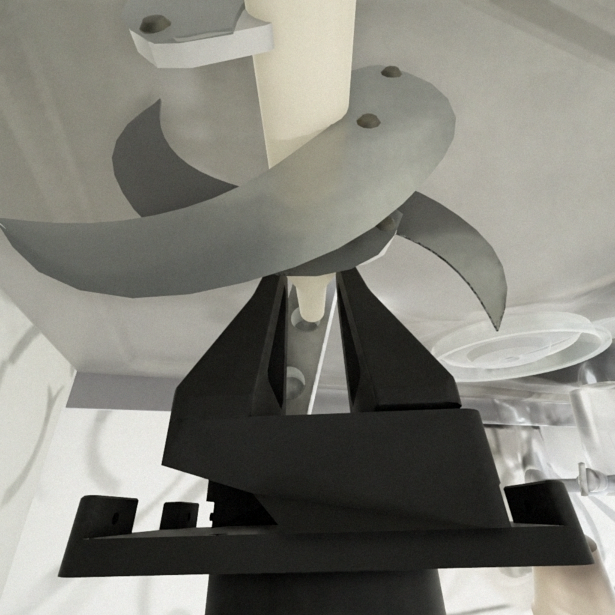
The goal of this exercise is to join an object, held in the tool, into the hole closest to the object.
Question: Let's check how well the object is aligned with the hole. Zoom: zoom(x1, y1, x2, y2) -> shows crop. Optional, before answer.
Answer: zoom(250, 250, 370, 370)
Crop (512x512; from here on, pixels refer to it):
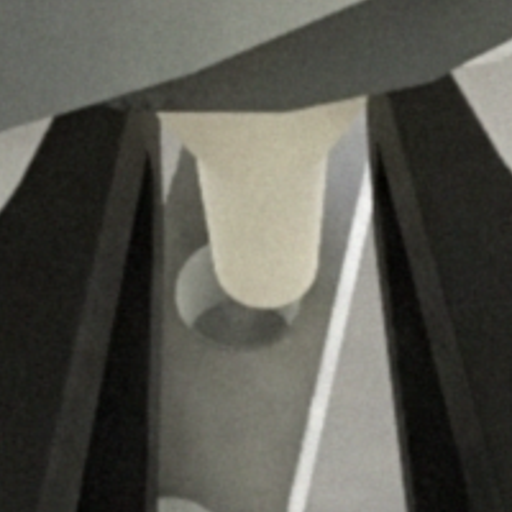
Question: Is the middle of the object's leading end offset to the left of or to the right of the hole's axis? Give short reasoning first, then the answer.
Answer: Leading end at [266, 264], hole at [238, 292]
Gap along the axis ≈ 3.0 mm
Pushed straight in, it lands at [265, 275]
Its miss has a component of 27.7 px to the right
Scale that way ≈ 8.31 px/mm
Offset = 27.7 / 8.31 = 3.3 mm
So: right
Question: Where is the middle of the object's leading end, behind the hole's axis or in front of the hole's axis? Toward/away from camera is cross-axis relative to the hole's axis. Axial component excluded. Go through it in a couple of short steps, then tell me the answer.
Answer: Leading end at [266, 264], hole at [238, 292]
Gap along the axis ≈ 3.0 mm
Pushed straight in, it lands at [265, 275]
Its miss has a component of 16.0 px away from the viewer
Scale that way ≈ 7.43 px/mm
Offset = 16.0 / 7.43 = 2.2 mm
So: behind
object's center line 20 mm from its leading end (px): [262, 166]
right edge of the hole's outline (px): [301, 291]
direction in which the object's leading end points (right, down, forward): [0.03, 0.53, 0.85]
